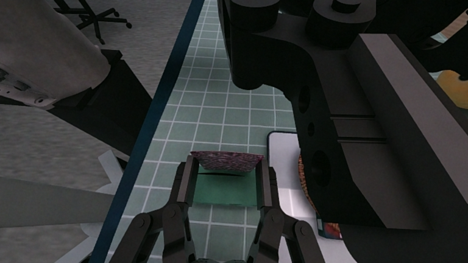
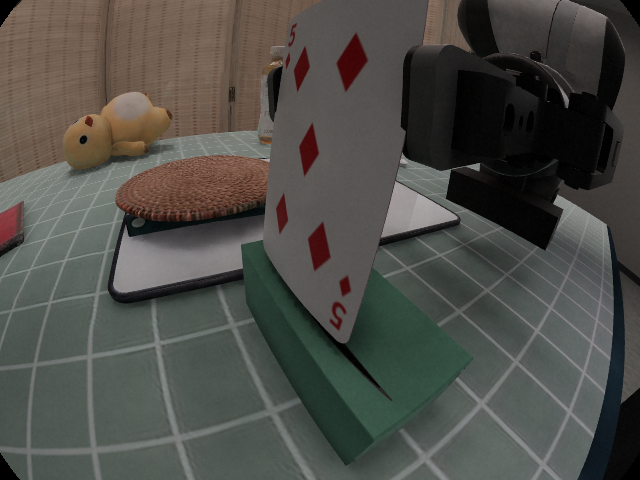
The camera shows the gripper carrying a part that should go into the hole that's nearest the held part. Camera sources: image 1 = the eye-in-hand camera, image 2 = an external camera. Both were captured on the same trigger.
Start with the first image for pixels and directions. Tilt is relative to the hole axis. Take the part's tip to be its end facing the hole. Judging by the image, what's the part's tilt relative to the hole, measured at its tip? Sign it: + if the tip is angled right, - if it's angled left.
-2.8°
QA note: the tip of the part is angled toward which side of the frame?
Left
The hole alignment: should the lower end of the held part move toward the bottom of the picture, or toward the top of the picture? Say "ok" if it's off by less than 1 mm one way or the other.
down
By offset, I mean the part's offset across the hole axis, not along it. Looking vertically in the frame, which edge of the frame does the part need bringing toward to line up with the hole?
The bottom edge
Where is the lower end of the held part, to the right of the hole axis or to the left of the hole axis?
right
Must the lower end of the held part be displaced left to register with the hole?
yes
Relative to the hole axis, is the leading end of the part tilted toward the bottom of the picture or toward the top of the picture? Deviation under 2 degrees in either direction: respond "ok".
up
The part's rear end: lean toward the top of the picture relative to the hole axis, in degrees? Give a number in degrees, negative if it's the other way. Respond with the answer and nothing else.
-5.7
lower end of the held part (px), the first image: (227, 170)
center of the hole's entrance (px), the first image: (218, 173)
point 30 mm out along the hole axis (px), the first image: (215, 167)
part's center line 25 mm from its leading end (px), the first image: (227, 167)
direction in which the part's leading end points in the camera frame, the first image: [-0.04, 0.39, 0.92]
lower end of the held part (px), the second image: (292, 287)
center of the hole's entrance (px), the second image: (319, 319)
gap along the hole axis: 0.0048 m
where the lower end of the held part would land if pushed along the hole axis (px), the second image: (291, 298)
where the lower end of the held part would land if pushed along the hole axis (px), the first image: (227, 171)
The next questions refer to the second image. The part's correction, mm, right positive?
9.2 mm
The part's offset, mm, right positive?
-9.2 mm
